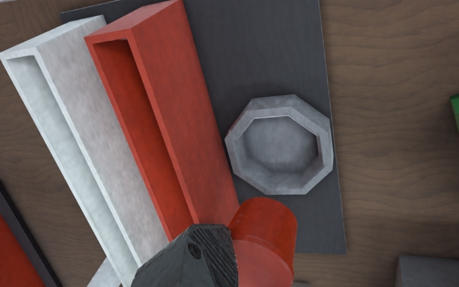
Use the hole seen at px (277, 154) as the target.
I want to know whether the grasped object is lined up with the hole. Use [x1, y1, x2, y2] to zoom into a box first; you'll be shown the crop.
[120, 17, 390, 287]
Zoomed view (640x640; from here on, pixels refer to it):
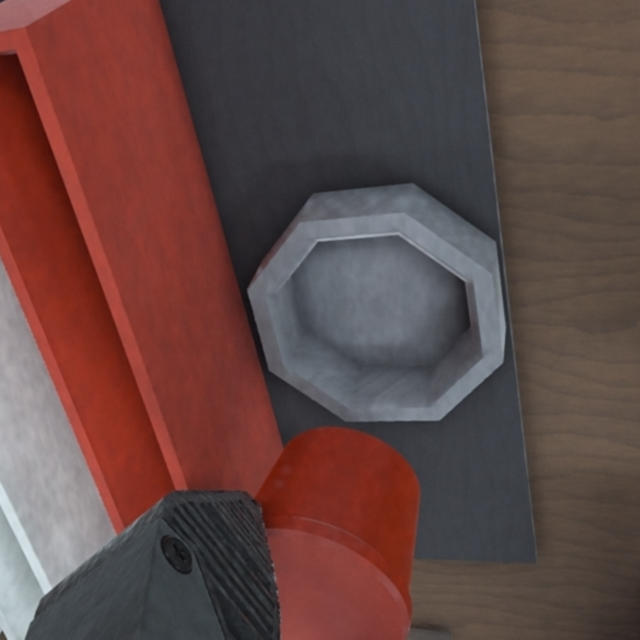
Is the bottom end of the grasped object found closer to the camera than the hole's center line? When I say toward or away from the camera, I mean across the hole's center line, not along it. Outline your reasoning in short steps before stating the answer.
Leading end at (348, 480), hole at (372, 326)
Gap along the axis ≈ 18.1 mm
Pushed straight in, it lands at (362, 428)
Its miss has a component of 100.6 px farther from the camera
Scale that way ≈ 3.41 px/mm
Offset = 100.6 / 3.41 = 29.5 mm
Final answer: No
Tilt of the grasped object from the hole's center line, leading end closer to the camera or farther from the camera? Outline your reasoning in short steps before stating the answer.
Leading end at (348, 480)
30 mm back along its center line: (311, 588)
If it were straight, that would be at (320, 586)
The difference has a component of 5.6 px farther from the camera
At about 3.3 px/mm, that's 5.6 / 3.3 = 1.7 mm
Its rear end leans asin(1.7 / 30) = 3° that way, so its leading end points closer to the camera
Final answer: Closer
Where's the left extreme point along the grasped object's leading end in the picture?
(280, 457)
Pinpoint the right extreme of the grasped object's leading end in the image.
(418, 504)
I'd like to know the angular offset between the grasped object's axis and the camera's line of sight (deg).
48 deg
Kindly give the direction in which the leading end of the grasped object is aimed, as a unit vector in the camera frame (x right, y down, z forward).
[0.32, -0.56, 0.77]
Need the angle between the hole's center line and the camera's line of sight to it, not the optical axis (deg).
35 deg
